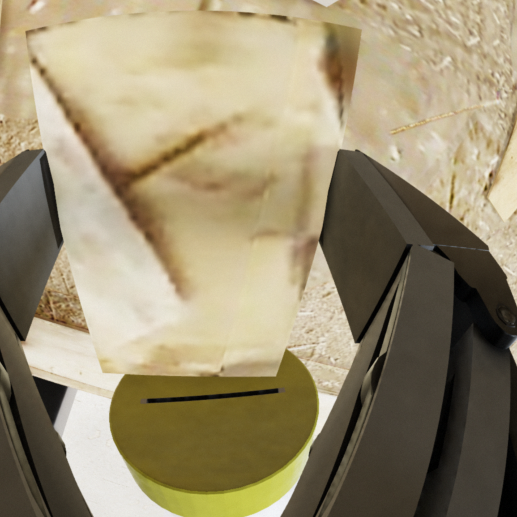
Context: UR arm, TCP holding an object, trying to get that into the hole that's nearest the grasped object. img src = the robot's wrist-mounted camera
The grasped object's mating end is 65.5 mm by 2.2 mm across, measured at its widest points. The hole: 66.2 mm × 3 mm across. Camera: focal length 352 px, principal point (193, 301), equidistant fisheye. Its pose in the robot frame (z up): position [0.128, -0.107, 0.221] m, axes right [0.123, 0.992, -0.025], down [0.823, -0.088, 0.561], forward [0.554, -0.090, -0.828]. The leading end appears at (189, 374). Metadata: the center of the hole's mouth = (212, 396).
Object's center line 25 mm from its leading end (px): (190, 316)
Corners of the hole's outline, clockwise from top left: (146, 398), (278, 388), (279, 392), (146, 403)
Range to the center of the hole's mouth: 17.6 cm
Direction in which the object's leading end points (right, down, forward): [-0.02, 0.83, 0.56]

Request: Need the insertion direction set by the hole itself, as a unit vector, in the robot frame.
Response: [1.00, 0.00, 0.00]

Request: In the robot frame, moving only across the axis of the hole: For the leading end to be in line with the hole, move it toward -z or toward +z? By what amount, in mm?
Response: -z, 28.8 mm

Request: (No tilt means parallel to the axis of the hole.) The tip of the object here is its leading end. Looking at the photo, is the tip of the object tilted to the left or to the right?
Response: To the left.

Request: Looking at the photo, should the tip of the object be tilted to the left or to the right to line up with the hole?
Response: To the right.

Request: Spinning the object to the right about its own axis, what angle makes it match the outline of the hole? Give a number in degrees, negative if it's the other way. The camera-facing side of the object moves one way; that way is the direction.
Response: -1

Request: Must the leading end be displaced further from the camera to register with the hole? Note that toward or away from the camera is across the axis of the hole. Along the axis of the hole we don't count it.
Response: Yes

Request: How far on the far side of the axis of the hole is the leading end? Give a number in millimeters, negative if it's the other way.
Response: -28.1

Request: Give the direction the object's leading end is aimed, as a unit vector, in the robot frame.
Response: [0.99, -0.14, 0.00]

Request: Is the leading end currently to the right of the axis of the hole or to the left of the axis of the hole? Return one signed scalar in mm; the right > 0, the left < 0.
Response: -7.6

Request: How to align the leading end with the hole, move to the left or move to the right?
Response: Right
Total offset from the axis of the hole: 29.1 mm
